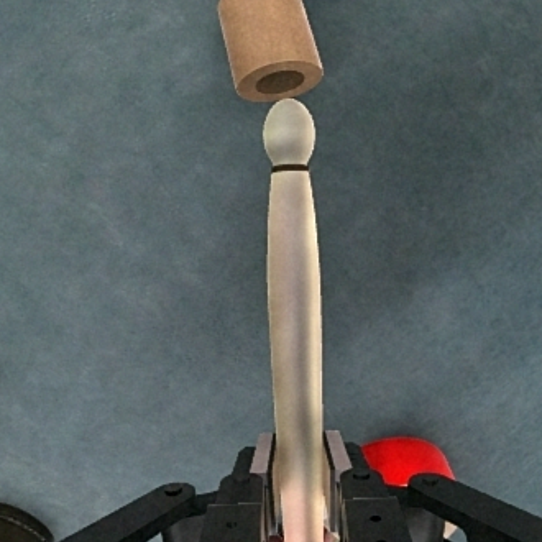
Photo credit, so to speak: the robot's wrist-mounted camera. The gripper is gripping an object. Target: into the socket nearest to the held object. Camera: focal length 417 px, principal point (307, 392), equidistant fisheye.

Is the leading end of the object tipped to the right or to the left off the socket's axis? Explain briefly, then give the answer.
Leading end at (288, 99)
50 mm back along its center line: (293, 259)
If it were straight, that would be at (325, 256)
The difference has a component of 33.2 px to the left
At about 3.42 px/mm, that's 33.2 / 3.42 = 9.7 mm
Its tail end leans asin(9.7 / 50) = 11° that way, so its leading end points to the right
Answer: right

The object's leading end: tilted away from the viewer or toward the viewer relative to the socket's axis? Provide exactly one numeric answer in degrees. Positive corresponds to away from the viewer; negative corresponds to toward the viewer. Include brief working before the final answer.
If it were straight, the object would be seen about 65° from end-on
It's seen about 74° from end-on
Its tail end leans 74 - 65 = 9° away from the viewer, so its leading end points toward the viewer
Answer: -9

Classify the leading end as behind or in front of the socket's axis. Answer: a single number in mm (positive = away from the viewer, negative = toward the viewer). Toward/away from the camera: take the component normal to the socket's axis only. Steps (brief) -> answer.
Leading end at (288, 99), socket at (280, 82)
Gap along the axis ≈ 12.2 mm
Pushed straight in, it lands at (279, 66)
Its miss has a component of 15.3 px toward the viewer
Scale that way ≈ 1.41 px/mm
Offset = 15.3 / 1.41 = 10.9 mm
Answer: -10.9

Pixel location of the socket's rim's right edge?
(304, 77)

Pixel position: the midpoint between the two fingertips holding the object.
(300, 463)

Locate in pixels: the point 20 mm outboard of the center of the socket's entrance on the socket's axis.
(292, 134)

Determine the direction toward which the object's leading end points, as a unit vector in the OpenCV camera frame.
[-0.03, -0.91, -0.41]

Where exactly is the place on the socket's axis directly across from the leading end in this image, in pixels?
(287, 113)
